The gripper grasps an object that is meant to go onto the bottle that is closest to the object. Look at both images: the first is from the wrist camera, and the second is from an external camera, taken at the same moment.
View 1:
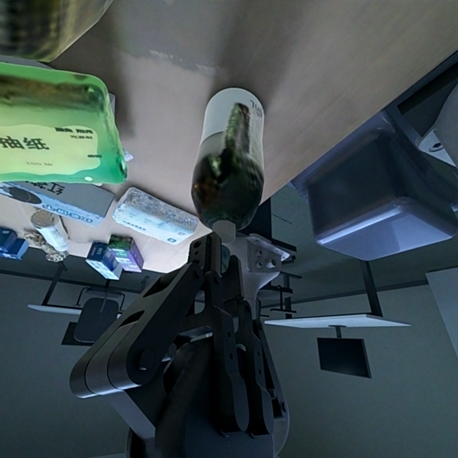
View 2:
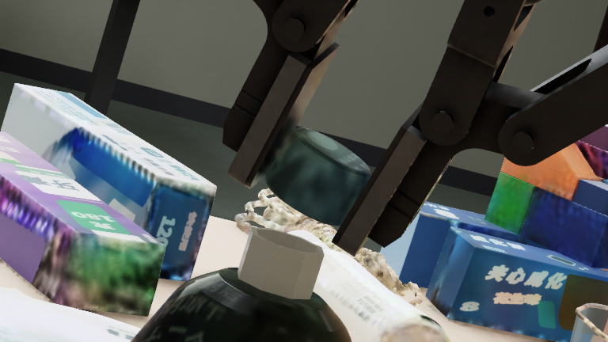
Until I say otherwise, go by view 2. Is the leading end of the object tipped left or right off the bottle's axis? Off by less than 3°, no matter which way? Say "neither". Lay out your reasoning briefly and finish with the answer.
Leading end at (303, 202)
10 mm back along its center line: (323, 168)
If it were straight, that would be at (315, 164)
The difference has a component of 8.5 px right
At about 4.02 px/mm, that's 8.5 / 4.02 = 2.1 mm
Its tail end leans asin(2.1 / 10) = 12° that way, so its leading end points left
Answer: left
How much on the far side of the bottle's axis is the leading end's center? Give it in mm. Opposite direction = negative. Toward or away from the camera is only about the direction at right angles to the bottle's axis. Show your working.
View 2: leading end at (303, 202), bottle at (287, 240)
View 1: leading end at (215, 250), bottle at (223, 238)
Let g be the gap along the axis, d the offset away from view 2's camera, and s the offset to the right in view 2
s ≈ 0.8 mm
In view 2 it looks 10.4 mm out along the axis: 0.98 g + 0.2 d = 10.4
In view 1 it looks -5.2 mm across the axis (right is positive): -0.72 d - 0.69 s = -5.2
Solving: g = 9.3 mm, d = 6.5 mm
Answer: 6.5
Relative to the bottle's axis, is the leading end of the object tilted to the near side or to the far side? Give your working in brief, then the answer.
If it were straight, the object would be seen about 80° from end-on
It's seen about 76° from end-on
Its tail end leans 80 - 76 = 4° to the near side, so its leading end points to the far side
Answer: far side
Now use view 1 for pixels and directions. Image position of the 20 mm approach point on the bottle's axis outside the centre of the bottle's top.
(221, 262)
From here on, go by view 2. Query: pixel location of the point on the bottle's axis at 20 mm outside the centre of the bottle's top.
(312, 164)
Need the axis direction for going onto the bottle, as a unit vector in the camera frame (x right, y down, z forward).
[-0.30, 0.94, 0.16]
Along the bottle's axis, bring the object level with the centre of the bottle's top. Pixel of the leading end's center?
(292, 236)
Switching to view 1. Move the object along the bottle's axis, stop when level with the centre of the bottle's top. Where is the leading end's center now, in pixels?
(216, 240)
